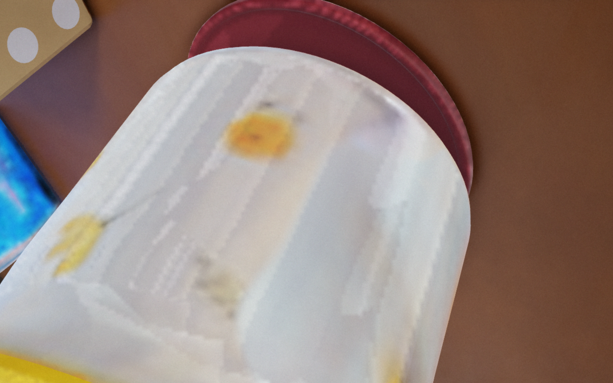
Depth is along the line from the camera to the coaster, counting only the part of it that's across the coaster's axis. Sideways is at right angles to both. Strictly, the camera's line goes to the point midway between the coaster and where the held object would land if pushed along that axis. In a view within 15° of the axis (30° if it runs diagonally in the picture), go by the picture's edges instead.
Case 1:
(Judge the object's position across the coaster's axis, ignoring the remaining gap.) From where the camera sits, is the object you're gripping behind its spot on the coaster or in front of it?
In front

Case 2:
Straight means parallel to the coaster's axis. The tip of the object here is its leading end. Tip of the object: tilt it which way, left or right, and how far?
7.4° to the right

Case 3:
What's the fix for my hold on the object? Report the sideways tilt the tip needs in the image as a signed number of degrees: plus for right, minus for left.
7.4°

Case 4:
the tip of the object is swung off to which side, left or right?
left

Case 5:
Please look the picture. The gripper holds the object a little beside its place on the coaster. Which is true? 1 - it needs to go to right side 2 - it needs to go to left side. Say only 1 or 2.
2

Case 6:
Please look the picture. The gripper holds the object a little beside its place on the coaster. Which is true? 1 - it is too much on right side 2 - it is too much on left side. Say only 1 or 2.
1

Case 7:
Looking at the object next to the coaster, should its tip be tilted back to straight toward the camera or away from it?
Its tip should be tilted back toward the camera.
